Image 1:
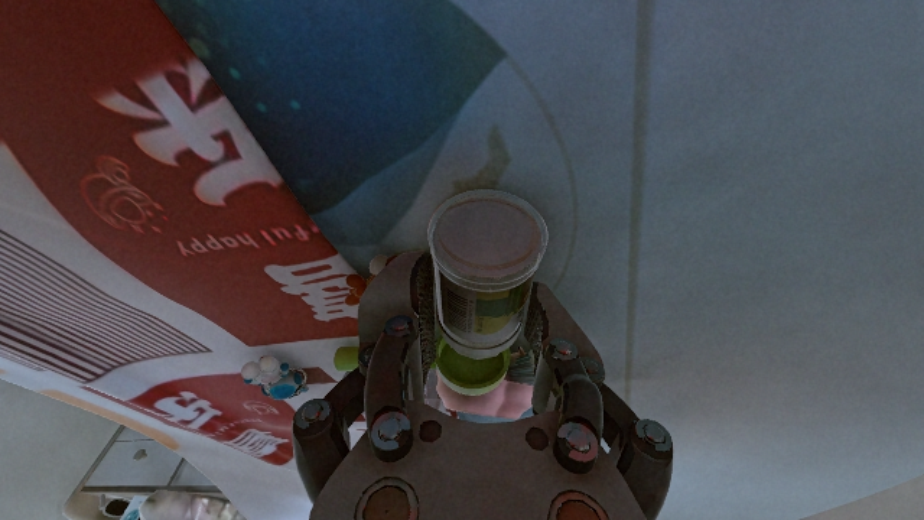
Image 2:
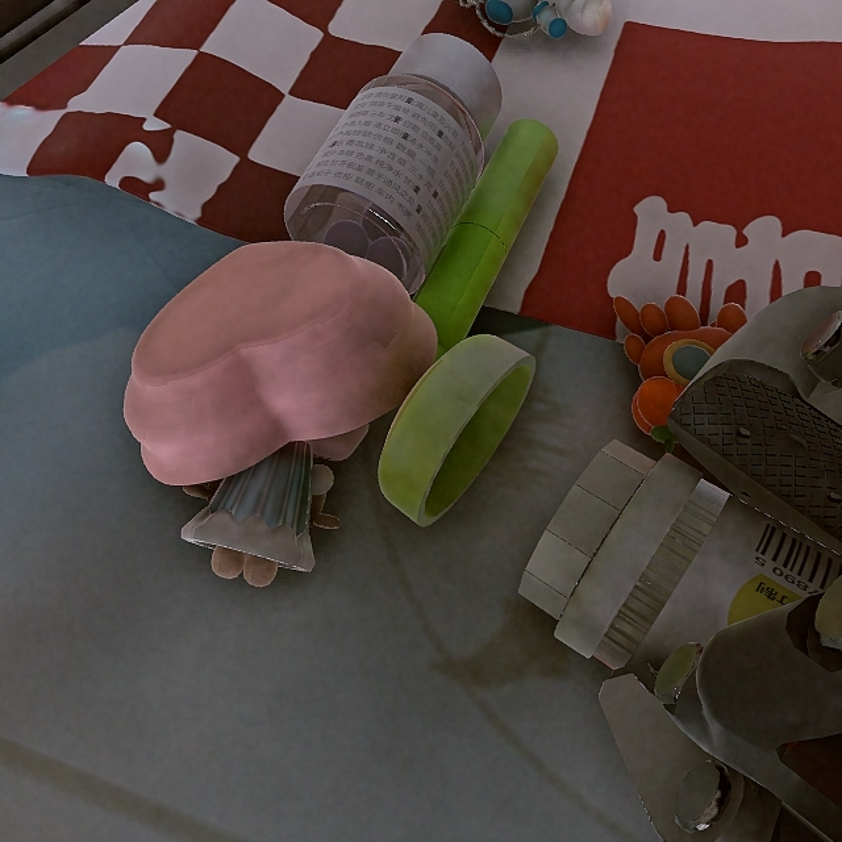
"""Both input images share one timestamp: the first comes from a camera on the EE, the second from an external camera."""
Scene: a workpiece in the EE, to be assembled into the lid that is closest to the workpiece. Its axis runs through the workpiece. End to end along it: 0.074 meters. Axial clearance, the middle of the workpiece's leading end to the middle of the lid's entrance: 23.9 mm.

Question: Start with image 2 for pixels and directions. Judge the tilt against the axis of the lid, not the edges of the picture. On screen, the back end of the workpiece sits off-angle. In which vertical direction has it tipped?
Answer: Up
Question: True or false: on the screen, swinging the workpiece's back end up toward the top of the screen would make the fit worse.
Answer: True
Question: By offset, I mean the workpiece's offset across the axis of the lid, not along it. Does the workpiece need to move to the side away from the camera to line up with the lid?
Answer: No
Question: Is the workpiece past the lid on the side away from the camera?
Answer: Yes
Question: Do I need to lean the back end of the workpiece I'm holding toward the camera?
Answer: No.
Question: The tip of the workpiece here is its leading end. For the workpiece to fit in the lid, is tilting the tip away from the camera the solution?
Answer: No
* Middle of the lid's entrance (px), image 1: (472, 351)
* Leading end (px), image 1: (478, 325)
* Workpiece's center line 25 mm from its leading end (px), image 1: (480, 300)
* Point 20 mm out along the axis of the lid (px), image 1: (474, 332)
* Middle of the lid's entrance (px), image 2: (478, 443)
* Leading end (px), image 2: (568, 517)
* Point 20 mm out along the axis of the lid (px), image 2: (558, 496)
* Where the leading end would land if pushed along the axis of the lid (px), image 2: (473, 453)
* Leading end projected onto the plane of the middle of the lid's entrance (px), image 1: (476, 348)
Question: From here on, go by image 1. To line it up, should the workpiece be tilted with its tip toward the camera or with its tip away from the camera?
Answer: Tilt it 6° with its tip toward the camera.
